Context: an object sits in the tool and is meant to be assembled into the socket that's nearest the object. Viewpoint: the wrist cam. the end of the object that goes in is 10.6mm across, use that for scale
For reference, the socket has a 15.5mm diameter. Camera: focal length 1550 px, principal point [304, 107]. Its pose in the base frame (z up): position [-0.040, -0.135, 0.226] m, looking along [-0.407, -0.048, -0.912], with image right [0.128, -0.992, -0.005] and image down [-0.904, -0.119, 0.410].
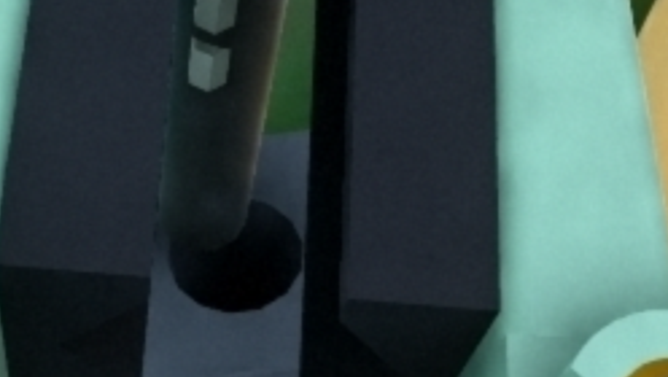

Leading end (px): [200, 216]
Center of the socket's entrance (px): [235, 253]
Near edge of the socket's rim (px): [238, 313]
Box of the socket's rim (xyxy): [167, 197, 303, 312]
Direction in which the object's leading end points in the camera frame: [-0.12, 0.52, 0.84]
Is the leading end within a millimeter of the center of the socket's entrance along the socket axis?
Yes
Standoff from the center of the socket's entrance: 0.8 mm
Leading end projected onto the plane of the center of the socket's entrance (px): [200, 219]
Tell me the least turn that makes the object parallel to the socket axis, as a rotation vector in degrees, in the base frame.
[-3, 6, 5]
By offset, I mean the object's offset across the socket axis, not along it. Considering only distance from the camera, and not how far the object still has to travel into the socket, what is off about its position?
It is too far from the camera
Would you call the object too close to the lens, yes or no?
No
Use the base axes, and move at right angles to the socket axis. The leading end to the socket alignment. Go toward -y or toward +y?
-y
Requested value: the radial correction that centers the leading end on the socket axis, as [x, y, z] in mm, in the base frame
[-1.6, -4.4, 3.9]
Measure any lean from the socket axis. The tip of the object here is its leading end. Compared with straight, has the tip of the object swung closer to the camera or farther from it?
farther
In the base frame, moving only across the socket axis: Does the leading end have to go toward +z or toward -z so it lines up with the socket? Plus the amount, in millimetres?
+z, 3.9 mm
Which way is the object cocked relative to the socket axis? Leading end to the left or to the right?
Left
